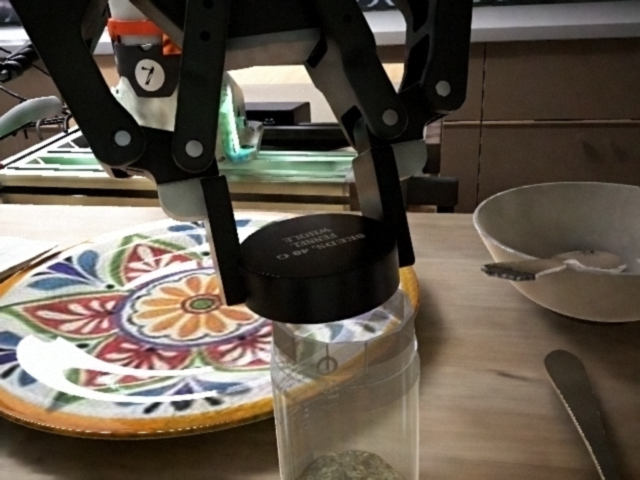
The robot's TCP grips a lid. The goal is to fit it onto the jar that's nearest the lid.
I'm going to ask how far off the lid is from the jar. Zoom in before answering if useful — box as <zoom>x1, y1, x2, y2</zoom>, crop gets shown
<zoom>190, 120, 500, 430</zoom>
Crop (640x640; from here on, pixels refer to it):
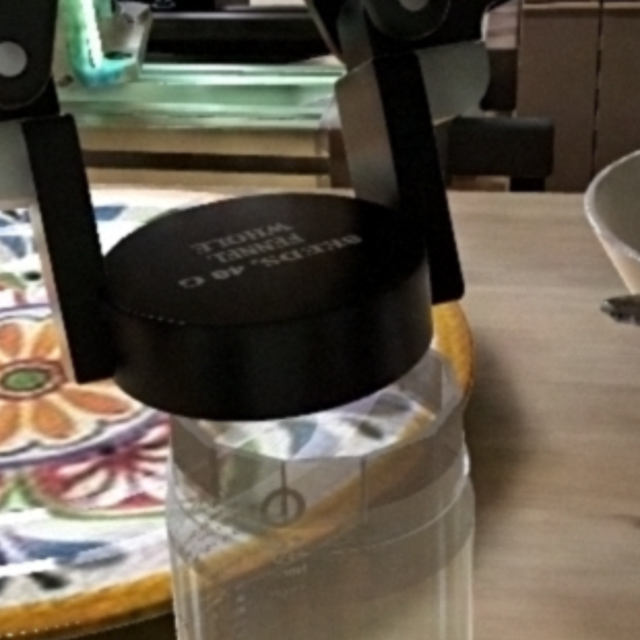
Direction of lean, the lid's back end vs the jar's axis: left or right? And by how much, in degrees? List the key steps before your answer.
Bottom at (268, 337)
10 mm back along its center line: (261, 273)
If it were straight, that would be at (265, 273)
The difference has a component of 3.8 px left
At about 7.1 px/mm, that's 3.8 / 7.1 = 0.5 mm
Its back end leans asin(0.5 / 10) = 3° that way, so its bottom points right
Answer: 3 degrees left
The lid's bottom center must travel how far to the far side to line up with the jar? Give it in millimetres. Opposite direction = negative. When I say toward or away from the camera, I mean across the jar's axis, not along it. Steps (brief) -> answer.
Bottom at (268, 337), jar at (314, 385)
Gap along the axis ≈ 4.6 mm
Pushed straight on, it lands at (270, 365)
Its miss has a component of 21.7 px to the far side
Scale that way ≈ 3.38 px/mm
Offset = 21.7 / 3.38 = 6.4 mm
Answer: -6.4
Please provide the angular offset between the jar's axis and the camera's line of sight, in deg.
61
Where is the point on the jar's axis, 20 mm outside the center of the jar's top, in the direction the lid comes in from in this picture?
(308, 254)
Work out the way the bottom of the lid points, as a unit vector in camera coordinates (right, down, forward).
[0.10, 0.92, 0.39]
